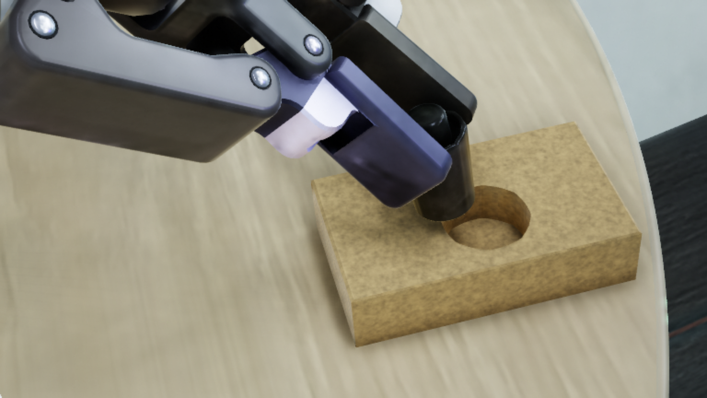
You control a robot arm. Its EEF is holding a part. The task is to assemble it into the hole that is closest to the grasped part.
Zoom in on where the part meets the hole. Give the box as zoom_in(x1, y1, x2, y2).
zoom_in(340, 80, 620, 360)
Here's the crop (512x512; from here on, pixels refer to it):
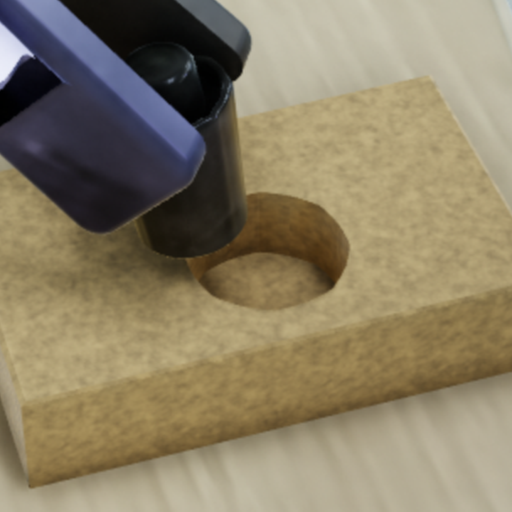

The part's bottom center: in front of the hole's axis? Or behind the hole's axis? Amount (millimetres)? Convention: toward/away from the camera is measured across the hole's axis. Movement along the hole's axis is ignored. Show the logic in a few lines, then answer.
Bottom at (192, 220), hole at (266, 249)
Gap along the axis ≈ 5.1 mm
Pushed straight in, it lands at (193, 245)
Its miss has a component of 4.7 px away from the viewer
Scale that way ≈ 5.1 px/mm
Offset = 4.7 / 5.1 = 0.9 mm
=> Behind, 0.9 mm

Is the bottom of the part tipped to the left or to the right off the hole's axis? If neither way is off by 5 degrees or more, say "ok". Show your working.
Bottom at (192, 220)
20 mm back along its center line: (167, 112)
If it were straight, that would be at (189, 113)
The difference has a component of 22.8 px to the left
At about 7.54 px/mm, that's 22.8 / 7.54 = 3.0 mm
Its top leans asin(3.0 / 20) = 9° that way, so its bottom points to the right
=> Right

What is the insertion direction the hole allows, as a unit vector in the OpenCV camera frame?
[0.07, 0.71, 0.70]

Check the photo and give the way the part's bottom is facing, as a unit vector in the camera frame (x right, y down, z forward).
[0.22, 0.72, 0.66]

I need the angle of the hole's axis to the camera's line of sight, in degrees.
44 degrees
